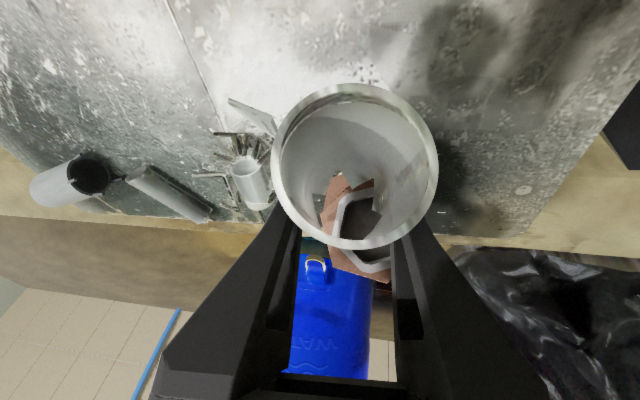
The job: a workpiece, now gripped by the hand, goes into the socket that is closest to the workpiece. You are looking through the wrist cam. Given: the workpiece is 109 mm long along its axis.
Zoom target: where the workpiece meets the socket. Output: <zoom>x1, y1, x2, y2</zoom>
<zoom>230, 100, 420, 290</zoom>
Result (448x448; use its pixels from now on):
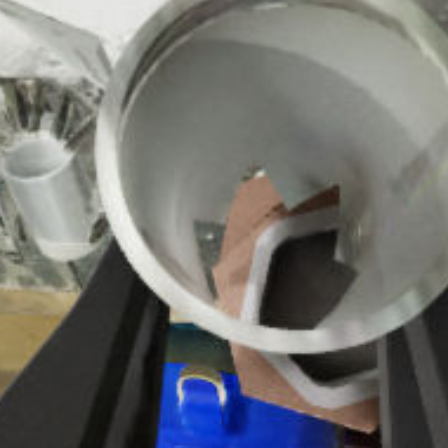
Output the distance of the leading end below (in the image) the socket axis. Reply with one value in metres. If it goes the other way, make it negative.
-0.0075
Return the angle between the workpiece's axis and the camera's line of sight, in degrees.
6°
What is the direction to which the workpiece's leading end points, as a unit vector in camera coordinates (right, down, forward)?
[0.07, 0.17, 0.98]
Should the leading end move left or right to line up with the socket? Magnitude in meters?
right, 0.0174 m
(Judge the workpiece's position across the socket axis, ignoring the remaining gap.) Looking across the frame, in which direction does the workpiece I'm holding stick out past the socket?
To the left.
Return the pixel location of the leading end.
(270, 274)
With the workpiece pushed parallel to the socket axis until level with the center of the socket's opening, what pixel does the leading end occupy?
(269, 275)
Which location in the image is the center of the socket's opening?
(335, 303)
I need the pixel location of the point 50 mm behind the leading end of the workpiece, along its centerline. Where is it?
(273, 245)
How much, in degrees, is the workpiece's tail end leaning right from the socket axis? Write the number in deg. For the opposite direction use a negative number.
-1
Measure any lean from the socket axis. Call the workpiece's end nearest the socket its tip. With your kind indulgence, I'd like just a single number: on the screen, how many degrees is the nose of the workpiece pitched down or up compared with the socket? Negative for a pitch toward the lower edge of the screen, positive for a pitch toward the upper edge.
-4°
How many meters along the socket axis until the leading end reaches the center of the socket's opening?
Unclear when looking along the axis: probably 0.0000 to 0.0160 m. A side view would settle it.
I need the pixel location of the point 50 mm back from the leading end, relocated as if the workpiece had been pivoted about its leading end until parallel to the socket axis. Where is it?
(278, 262)
